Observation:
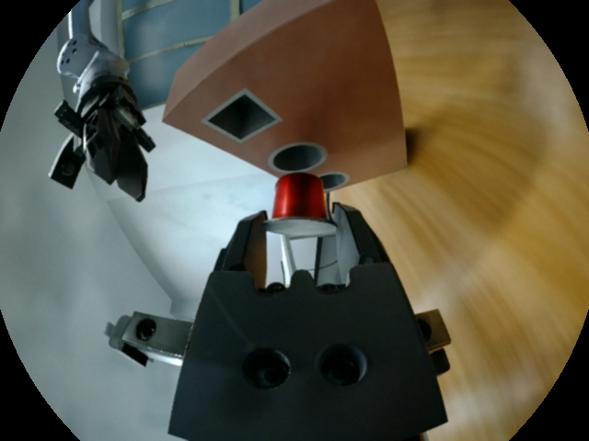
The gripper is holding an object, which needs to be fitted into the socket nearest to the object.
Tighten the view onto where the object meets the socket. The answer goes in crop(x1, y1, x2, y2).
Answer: crop(200, 70, 370, 240)
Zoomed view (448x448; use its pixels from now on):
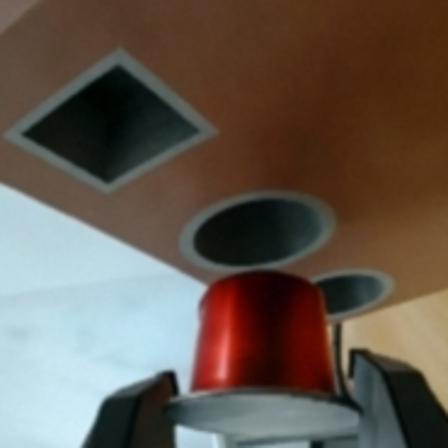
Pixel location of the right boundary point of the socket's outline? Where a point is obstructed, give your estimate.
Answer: [322, 225]
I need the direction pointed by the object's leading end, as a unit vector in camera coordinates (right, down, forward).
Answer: [0.02, -0.97, 0.24]
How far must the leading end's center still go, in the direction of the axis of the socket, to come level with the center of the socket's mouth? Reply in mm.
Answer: 12.9 mm
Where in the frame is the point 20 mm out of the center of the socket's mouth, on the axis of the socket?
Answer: [273, 320]
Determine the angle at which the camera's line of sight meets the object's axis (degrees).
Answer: 64°
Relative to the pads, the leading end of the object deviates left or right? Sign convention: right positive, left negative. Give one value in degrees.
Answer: 4
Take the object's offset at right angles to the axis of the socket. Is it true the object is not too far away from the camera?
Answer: Yes
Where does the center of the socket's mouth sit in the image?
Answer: [258, 235]
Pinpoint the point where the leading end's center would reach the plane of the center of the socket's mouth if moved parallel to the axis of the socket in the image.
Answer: [253, 225]
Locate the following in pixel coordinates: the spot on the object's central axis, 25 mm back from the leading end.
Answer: [262, 403]
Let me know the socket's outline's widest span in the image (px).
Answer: 131 px
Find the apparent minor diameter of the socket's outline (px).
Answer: 64 px
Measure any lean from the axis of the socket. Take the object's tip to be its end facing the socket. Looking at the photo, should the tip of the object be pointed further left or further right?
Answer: It should be pointed further left.
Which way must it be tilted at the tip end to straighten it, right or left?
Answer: left
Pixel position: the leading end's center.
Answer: [263, 280]
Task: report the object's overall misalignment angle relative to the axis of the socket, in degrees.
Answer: 10°
